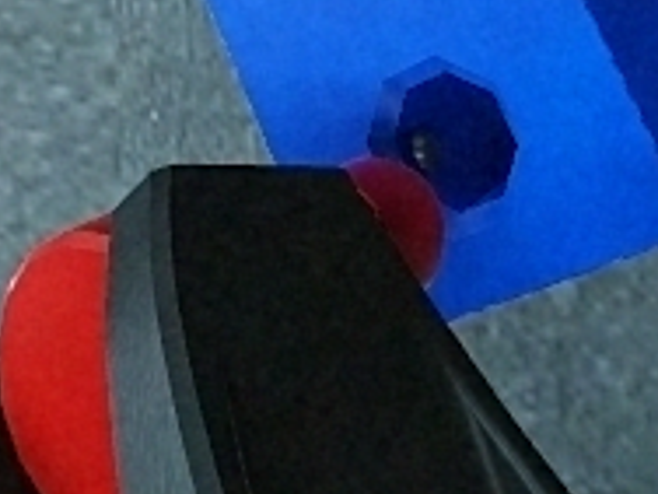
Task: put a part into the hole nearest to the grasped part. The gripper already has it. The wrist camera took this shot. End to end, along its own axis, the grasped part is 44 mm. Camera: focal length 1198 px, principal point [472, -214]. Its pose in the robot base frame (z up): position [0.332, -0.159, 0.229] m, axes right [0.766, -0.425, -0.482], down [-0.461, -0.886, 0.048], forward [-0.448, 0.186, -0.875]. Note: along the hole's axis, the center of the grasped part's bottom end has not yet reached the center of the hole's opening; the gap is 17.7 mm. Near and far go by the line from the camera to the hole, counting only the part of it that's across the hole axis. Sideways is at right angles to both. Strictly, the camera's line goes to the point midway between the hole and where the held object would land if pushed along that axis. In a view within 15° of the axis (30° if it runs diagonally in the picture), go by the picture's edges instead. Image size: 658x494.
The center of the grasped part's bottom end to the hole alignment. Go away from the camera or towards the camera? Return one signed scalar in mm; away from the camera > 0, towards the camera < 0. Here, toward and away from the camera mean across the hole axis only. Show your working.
Leading end at [400, 217], hole at [445, 147]
Gap along the axis ≈ 17.7 mm
Pushed straight in, it lands at [476, 166]
Its miss has a component of 17.2 px towards the camera
Scale that way ≈ 6.56 px/mm
Offset = 17.2 / 6.56 = 2.6 mm
=> 2.6
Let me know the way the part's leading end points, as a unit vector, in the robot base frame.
[0.02, -0.04, -1.00]
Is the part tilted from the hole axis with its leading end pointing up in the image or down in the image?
down
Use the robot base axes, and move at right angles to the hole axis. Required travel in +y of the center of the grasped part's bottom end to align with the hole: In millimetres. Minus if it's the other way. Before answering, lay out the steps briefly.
Move down in the image ≈ -4.0 mm, along [0.14, -0.99, 0.00]
Move away from the camera ≈ 2.6 mm, along [-0.99, -0.14, 0.00]
y: -4.0 × -0.99 + 2.6 × -0.14 = 3.6 mm
=> 3.6
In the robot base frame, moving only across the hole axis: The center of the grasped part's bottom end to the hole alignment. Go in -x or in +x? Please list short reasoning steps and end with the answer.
Move down in the image ≈ -4.0 mm, along [0.14, -0.99, 0.00]
Move away from the camera ≈ 2.6 mm, along [-0.99, -0.14, 0.00]
x: -4.0 × 0.14 + 2.6 × -0.99 = -3.1 mm
=> -x
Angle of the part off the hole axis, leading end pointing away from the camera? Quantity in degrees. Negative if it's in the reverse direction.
-1
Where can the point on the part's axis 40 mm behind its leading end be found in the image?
[132, 376]
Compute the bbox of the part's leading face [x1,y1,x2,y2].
[352, 157, 451, 278]
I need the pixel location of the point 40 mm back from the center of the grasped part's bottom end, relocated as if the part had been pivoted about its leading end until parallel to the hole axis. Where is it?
[143, 391]
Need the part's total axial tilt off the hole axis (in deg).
2 degrees
